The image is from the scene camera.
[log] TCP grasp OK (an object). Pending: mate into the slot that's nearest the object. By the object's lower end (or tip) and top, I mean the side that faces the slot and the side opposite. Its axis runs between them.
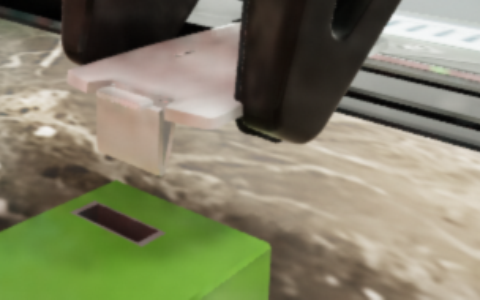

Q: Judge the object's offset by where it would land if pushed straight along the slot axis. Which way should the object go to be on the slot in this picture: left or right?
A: left

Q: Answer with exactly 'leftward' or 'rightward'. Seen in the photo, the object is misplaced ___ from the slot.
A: rightward

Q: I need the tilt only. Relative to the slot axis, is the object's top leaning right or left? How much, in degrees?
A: Right, 1°

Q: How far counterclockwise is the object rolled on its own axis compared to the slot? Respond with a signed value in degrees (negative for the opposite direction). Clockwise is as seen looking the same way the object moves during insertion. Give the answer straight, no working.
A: +1

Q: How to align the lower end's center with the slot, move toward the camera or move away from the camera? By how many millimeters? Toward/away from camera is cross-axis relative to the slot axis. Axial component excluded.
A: Away, 5.9 mm

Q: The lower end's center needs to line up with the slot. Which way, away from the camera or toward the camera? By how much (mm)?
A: Away, 5.9 mm

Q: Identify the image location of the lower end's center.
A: (131, 162)

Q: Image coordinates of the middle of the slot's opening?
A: (116, 222)

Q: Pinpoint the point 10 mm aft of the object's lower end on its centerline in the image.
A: (134, 88)

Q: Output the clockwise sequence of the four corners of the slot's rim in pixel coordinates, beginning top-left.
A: (76, 213), (98, 203), (158, 231), (137, 242)

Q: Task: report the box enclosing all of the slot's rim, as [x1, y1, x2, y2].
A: [76, 203, 158, 242]

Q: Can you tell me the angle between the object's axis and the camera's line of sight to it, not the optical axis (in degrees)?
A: 66°

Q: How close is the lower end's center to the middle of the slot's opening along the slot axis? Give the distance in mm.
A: 11.0 mm

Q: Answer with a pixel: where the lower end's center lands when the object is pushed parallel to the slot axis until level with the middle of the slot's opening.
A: (128, 244)
